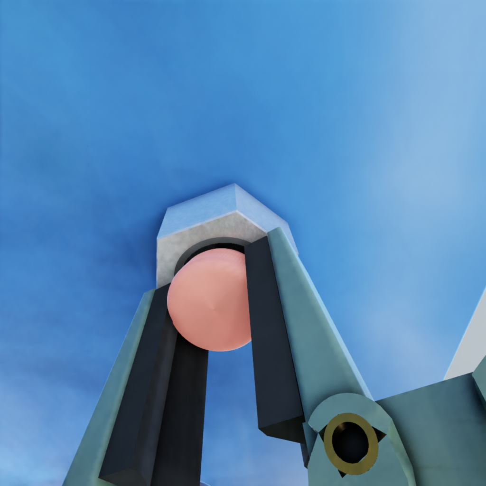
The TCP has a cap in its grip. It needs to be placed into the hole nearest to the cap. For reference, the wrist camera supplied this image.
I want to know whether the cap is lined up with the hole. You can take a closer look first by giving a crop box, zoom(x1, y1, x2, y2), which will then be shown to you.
zoom(140, 190, 300, 350)
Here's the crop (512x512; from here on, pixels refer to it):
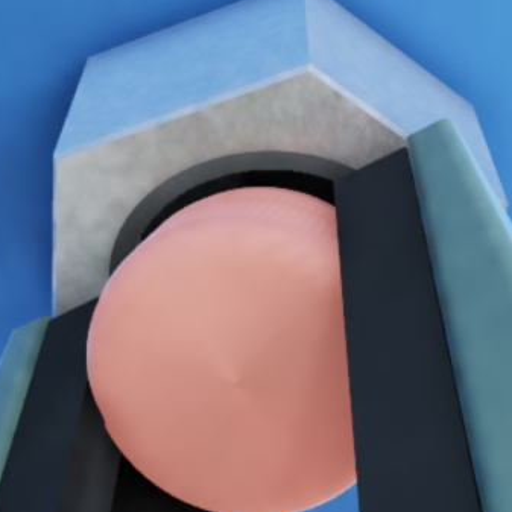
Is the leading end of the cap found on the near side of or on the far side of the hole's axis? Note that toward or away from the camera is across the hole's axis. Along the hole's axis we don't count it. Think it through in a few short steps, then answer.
Leading end at [270, 316], hole at [270, 284]
Gap along the axis ≈ 7.2 mm
Pushed straight in, it lands at [270, 269]
Its miss has a component of 14.8 px to the near side
Scale that way ≈ 7.13 px/mm
Offset = 14.8 / 7.13 = 2.1 mm
So: near side
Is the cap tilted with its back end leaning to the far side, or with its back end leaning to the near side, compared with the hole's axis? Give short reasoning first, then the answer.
Leading end at [270, 316]
10 mm back along its center line: [248, 359]
If it were straight, that would be at [270, 391]
The difference has a component of 26.1 px to the near side
At about 7.8 px/mm, that's 26.1 / 7.8 = 3.3 mm
Its back end leans asin(3.3 / 10) = 19° that way, so its leading end points to the far side
So: near side
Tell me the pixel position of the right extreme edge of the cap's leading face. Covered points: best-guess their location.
[408, 325]
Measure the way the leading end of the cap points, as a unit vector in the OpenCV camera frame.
[0.13, -0.24, 0.96]
